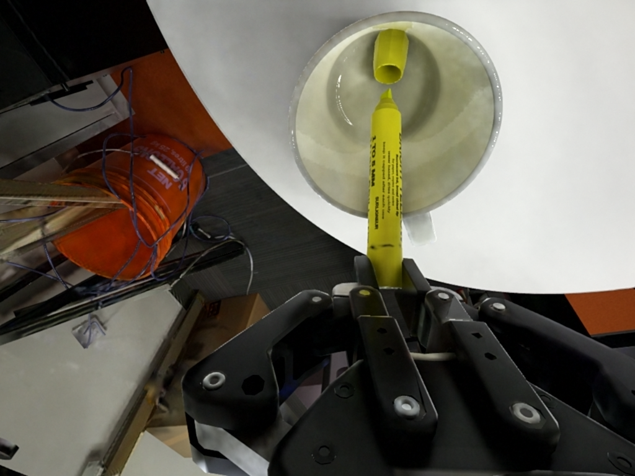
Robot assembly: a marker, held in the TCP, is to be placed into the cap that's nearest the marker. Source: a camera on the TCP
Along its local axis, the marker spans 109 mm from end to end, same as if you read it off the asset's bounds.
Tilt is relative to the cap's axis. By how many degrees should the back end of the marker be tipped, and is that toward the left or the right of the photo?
5.0°, toward the left.
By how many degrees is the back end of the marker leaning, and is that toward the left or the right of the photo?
5.0°, toward the right.
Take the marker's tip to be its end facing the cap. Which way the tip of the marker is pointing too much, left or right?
It points too much to the left.
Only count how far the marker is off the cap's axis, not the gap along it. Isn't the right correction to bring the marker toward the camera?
No
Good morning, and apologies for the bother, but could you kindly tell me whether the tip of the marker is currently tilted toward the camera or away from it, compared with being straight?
Toward
